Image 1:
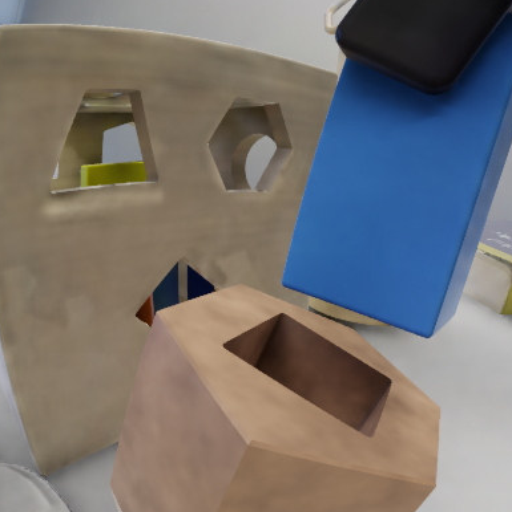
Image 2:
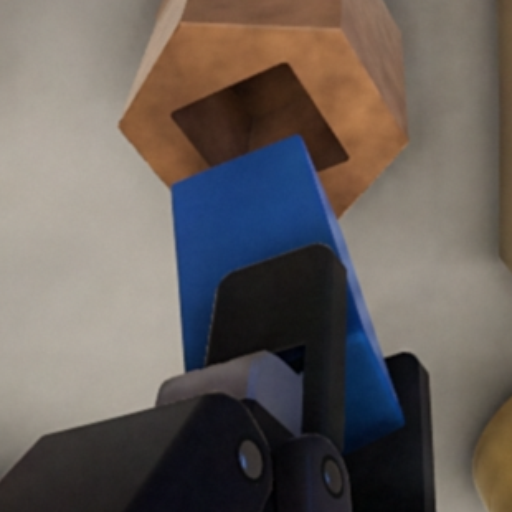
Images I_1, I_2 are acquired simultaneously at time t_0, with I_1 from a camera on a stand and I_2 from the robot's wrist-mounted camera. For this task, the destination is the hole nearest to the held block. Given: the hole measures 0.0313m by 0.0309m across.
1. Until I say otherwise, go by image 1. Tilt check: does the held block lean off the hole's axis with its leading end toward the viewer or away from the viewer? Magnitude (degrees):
1 degree toward
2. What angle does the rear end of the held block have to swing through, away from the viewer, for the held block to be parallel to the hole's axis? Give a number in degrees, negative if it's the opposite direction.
-1
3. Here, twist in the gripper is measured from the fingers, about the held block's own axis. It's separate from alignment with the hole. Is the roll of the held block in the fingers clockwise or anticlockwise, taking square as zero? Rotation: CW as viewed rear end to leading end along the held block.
Clockwise
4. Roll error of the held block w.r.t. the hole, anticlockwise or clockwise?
Clockwise
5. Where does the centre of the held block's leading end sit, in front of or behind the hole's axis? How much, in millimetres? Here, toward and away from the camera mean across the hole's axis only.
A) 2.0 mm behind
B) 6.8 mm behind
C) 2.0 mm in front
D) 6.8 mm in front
B
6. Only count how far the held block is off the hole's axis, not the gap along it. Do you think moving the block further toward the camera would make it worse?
No
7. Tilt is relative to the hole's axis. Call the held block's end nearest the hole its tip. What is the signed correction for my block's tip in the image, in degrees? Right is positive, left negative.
-14°
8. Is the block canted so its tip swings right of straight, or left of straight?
Right
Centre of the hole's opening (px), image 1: (318, 365)
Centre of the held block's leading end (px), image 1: (376, 302)
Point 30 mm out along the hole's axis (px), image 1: (396, 236)
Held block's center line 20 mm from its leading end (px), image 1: (405, 209)
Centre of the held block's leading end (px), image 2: (258, 208)
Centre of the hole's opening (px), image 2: (260, 136)
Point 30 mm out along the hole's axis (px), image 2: (246, 229)
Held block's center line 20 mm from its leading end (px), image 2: (269, 266)
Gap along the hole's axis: 15.7 mm
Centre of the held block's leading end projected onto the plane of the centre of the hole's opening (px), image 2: (264, 161)
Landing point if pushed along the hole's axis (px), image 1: (339, 363)
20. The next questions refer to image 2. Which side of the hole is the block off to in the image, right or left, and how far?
Right, 1.8 mm
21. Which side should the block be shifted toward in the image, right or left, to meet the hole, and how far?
Left, 1.8 mm
